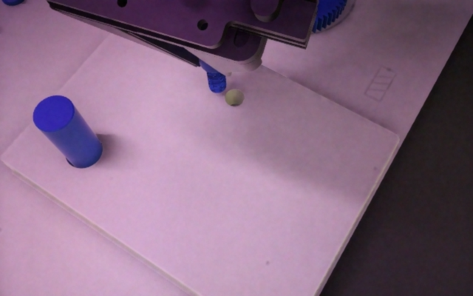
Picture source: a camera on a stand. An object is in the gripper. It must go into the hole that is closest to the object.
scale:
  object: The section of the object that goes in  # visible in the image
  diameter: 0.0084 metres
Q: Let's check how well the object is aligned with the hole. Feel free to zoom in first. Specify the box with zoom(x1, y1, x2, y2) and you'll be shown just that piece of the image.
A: zoom(170, 40, 270, 140)
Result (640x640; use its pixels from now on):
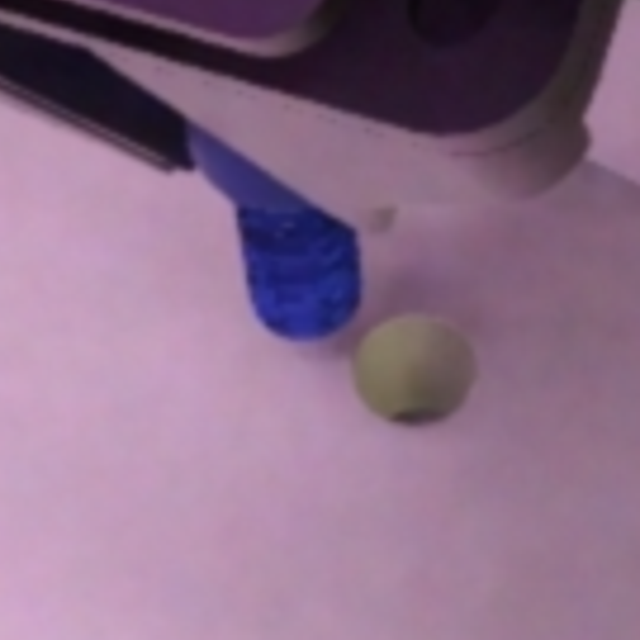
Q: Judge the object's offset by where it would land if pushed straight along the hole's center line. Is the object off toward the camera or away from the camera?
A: away from the camera
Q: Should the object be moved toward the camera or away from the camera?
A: toward the camera
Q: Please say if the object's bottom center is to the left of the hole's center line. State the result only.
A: Yes
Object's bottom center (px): [306, 291]
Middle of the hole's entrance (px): [414, 369]
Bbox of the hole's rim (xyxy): [353, 316, 475, 422]
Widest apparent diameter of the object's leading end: 113 px
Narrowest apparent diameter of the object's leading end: 98 px
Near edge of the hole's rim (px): [420, 422]
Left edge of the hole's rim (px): [353, 375]
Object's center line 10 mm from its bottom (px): [296, 216]
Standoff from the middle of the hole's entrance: 3.7 mm
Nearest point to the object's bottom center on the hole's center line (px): [413, 343]
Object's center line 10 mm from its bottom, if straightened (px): [296, 217]
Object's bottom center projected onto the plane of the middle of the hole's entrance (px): [309, 318]
